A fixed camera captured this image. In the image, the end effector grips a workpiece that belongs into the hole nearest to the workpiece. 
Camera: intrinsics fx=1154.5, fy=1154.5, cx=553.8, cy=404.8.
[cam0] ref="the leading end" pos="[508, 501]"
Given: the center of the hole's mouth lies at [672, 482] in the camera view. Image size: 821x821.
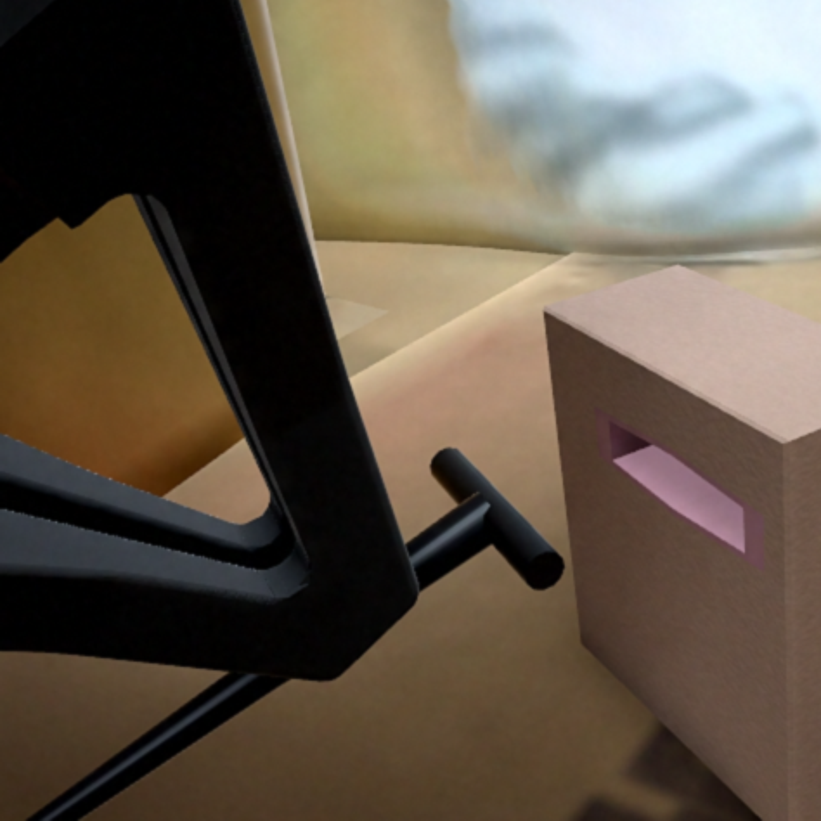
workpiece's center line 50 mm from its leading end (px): [133, 763]
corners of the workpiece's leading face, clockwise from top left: [455, 441], [555, 544], [570, 571], [470, 466]
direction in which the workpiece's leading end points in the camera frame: [0.81, -0.55, 0.20]
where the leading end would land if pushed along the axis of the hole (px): [684, 433]
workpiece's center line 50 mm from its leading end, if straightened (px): [69, 670]
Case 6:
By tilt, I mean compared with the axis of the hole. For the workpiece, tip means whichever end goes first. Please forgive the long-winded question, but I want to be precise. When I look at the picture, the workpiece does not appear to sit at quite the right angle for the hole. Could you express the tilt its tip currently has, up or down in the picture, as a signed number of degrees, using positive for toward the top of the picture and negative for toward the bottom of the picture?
+14°
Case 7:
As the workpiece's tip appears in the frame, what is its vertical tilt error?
Tip tilted up
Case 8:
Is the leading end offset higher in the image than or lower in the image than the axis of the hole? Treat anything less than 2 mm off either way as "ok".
higher
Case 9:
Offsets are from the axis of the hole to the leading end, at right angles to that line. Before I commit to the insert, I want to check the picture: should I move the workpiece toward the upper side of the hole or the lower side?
Move it toward the lower side in the picture.
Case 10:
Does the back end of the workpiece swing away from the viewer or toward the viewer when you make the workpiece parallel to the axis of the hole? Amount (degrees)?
toward, 14°
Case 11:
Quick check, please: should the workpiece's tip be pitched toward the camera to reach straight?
No
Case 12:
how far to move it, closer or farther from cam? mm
farther, 7.9 mm
